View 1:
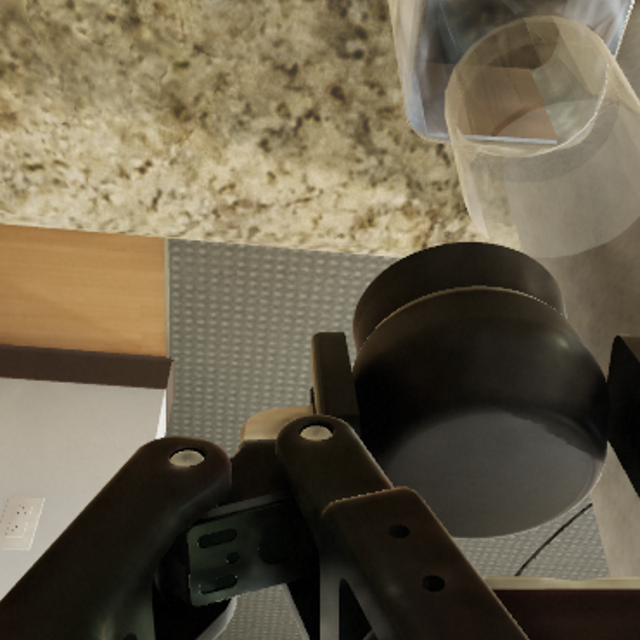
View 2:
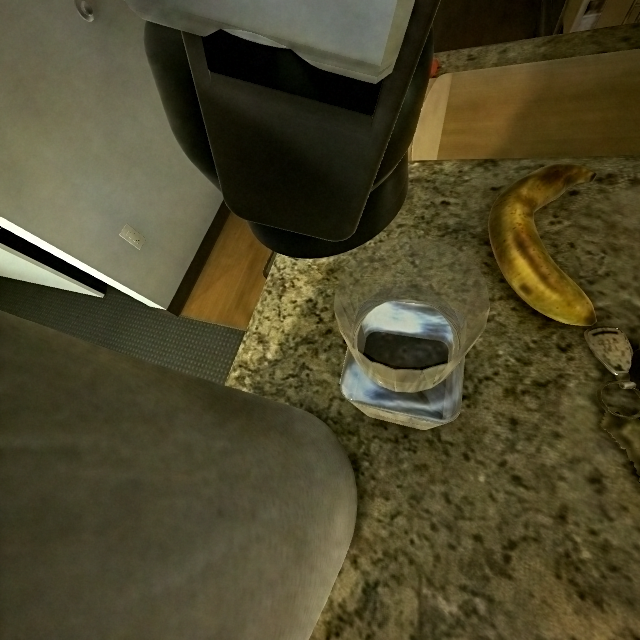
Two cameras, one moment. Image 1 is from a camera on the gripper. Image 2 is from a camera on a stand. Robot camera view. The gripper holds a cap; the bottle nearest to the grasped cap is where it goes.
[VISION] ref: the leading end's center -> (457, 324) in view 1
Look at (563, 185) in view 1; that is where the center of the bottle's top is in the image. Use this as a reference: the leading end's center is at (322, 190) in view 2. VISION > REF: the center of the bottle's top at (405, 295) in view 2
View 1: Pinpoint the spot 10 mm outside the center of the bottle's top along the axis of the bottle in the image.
(574, 212)
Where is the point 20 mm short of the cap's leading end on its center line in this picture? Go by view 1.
(469, 389)
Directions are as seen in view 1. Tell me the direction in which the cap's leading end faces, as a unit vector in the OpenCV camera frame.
[0.00, -0.64, 0.77]
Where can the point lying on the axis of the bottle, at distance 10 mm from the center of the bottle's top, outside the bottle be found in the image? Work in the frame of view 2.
(407, 277)
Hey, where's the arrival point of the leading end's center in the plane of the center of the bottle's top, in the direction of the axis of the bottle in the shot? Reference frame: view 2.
(335, 233)
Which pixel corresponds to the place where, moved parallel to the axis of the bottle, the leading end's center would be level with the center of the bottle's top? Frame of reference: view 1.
(447, 270)
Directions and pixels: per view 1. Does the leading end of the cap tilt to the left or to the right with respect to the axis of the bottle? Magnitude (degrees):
1° left
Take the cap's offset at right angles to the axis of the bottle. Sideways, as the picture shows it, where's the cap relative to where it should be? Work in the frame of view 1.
Too far left
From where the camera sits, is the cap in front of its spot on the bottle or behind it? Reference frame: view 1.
behind
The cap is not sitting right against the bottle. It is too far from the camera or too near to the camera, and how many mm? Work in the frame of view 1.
Too far from the camera, by 15.7 mm.
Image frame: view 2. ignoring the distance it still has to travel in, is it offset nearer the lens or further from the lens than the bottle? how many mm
further from the lens, 28.9 mm
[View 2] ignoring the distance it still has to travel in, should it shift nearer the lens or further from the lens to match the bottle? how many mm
nearer the lens, 28.9 mm
